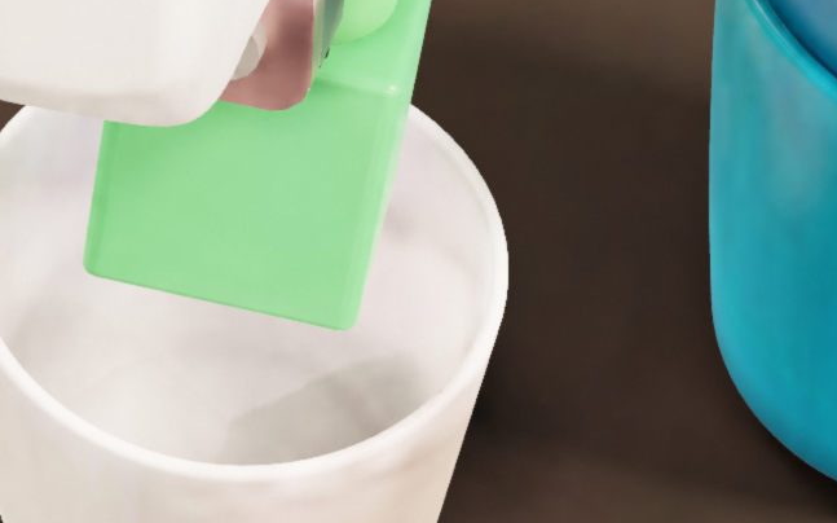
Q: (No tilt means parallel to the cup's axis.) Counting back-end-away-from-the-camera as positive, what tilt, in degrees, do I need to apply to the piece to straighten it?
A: -15 degrees
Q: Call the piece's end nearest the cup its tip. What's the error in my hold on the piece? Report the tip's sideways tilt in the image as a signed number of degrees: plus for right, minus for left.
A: -5°
